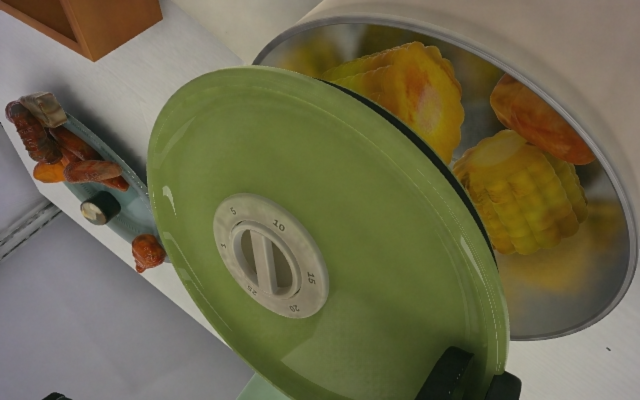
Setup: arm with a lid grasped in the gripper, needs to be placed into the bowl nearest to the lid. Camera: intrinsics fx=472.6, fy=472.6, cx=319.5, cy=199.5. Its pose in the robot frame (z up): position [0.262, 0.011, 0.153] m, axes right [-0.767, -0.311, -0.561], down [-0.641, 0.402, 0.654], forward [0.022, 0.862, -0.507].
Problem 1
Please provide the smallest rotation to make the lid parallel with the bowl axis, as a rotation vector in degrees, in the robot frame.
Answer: [-13, -7, 0]
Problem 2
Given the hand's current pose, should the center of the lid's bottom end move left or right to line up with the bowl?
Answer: Right
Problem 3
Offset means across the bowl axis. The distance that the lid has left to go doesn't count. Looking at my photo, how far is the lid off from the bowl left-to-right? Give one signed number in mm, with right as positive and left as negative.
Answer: -11.4 mm
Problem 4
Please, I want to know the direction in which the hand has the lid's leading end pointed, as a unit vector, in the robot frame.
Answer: [-0.13, 0.22, -0.97]
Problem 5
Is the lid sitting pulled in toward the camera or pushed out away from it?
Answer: Pushed out away from the camera, 17.5 mm.
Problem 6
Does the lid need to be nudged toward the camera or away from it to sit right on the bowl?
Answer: Toward it
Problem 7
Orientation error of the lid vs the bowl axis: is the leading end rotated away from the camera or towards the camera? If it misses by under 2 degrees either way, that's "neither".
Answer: Away
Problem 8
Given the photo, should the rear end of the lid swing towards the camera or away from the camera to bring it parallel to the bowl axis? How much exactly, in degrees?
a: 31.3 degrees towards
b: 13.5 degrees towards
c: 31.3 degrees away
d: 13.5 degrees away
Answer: d
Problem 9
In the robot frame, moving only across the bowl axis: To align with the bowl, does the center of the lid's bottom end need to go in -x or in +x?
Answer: -x
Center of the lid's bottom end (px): (320, 249)
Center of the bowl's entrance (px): (400, 209)
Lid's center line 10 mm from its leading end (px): (300, 268)
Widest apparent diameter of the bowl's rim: 421 px
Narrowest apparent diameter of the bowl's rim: 255 px
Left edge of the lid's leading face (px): (198, 138)
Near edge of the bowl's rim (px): (515, 74)
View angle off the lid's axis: 51.2 degrees
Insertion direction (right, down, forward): [0.56, -0.65, 0.51]
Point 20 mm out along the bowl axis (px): (364, 259)
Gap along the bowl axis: 17.0 mm
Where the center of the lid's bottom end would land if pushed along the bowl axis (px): (350, 211)
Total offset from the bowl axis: 20.9 mm
